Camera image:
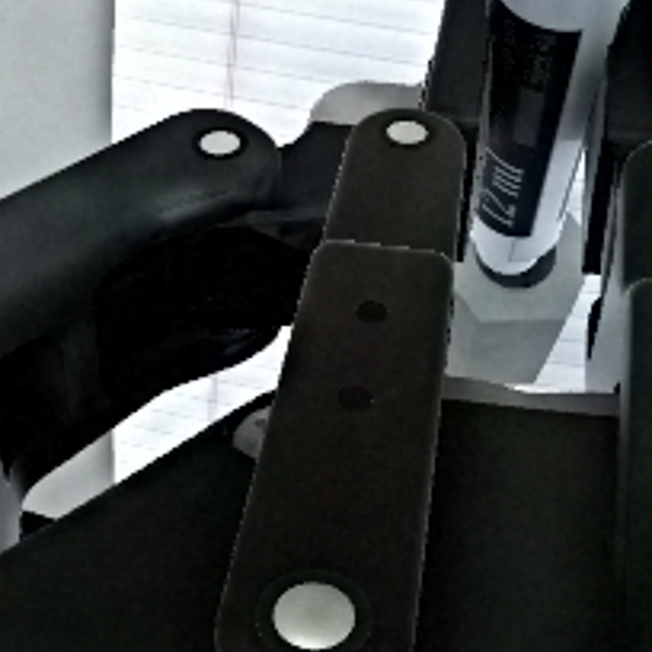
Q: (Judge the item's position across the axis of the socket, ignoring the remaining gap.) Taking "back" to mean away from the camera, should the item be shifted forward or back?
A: back
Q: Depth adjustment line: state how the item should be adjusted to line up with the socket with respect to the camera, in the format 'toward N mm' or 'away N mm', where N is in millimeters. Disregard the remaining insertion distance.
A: away 17.1 mm
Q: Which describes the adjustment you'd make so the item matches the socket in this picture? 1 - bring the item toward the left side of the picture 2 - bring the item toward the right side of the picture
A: 2
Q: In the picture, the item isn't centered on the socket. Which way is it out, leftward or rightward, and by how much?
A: Leftward, 1.7 mm
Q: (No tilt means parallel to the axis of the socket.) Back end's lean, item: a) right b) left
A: b
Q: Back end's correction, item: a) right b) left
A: a
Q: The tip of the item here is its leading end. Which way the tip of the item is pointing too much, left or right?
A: It points too much to the right.
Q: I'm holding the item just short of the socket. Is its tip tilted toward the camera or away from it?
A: Away from the camera.
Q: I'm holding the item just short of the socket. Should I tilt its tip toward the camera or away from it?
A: Toward the camera.
